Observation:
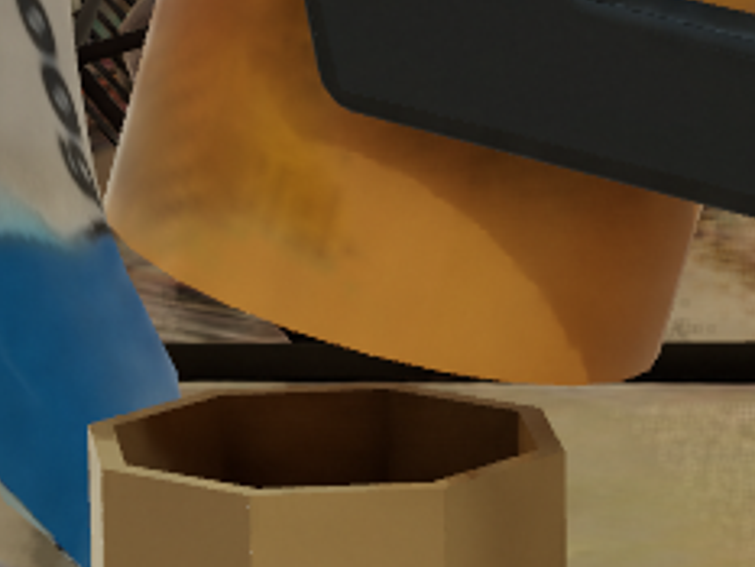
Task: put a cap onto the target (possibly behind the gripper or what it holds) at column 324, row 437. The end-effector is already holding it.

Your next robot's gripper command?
Swing the cap's rear end 16.2° left and 3.7° farther from the camera, pivoting on its leading end. Shift the cap 3 mm left and 8 mm closer to the camera. Then guide it straight on.

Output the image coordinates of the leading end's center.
(382, 277)

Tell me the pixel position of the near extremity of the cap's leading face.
(379, 358)

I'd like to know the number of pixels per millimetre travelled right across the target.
17.3

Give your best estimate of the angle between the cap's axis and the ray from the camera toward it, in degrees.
74.9°

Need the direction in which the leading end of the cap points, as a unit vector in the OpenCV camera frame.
[-0.26, 0.90, 0.34]

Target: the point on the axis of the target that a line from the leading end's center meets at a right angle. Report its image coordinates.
(322, 307)

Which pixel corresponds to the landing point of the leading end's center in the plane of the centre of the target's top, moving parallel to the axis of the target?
(383, 404)
